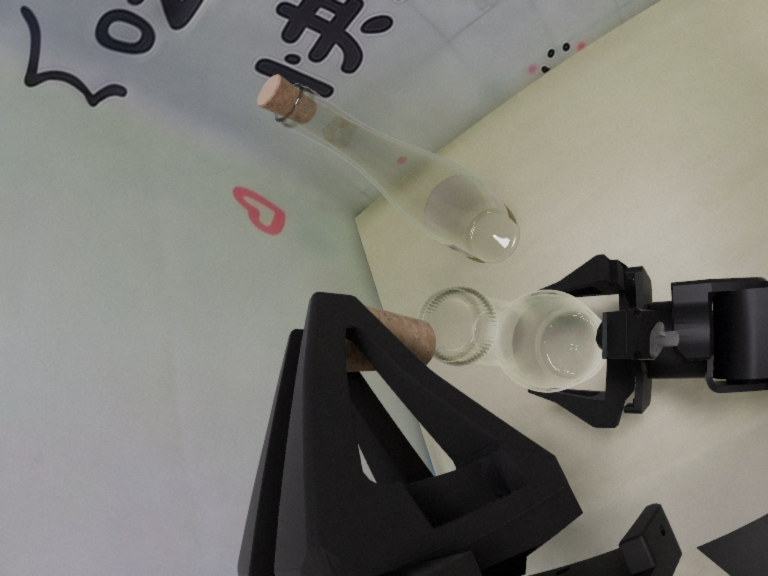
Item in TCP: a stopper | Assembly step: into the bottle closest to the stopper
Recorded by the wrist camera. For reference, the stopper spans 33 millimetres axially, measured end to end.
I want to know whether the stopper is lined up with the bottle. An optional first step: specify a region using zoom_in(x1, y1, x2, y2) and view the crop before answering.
zoom_in(320, 260, 490, 430)
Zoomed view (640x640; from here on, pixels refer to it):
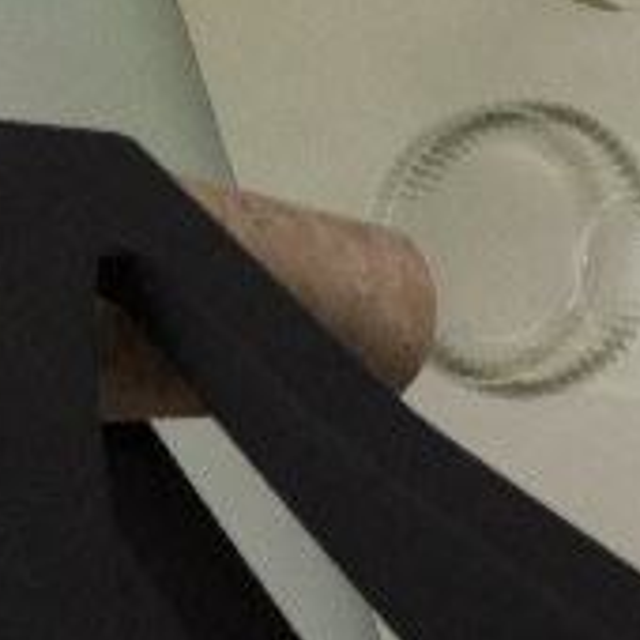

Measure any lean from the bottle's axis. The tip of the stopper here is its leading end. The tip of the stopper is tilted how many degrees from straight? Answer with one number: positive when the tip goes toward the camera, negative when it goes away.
+21.2°

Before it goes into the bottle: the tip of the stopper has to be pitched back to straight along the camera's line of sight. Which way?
Away from the lens

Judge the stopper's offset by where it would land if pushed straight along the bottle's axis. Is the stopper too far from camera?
Yes

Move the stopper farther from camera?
No

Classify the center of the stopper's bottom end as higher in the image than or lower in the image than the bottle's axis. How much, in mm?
lower, 8 mm
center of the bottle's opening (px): (472, 241)
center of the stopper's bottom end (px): (385, 318)
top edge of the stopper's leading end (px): (396, 228)
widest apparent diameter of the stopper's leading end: 180 px
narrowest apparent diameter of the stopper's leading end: 106 px
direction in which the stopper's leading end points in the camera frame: [0.86, 0.16, 0.48]
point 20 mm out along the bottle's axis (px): (361, 221)
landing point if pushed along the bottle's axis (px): (449, 323)
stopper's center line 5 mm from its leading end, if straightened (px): (355, 316)
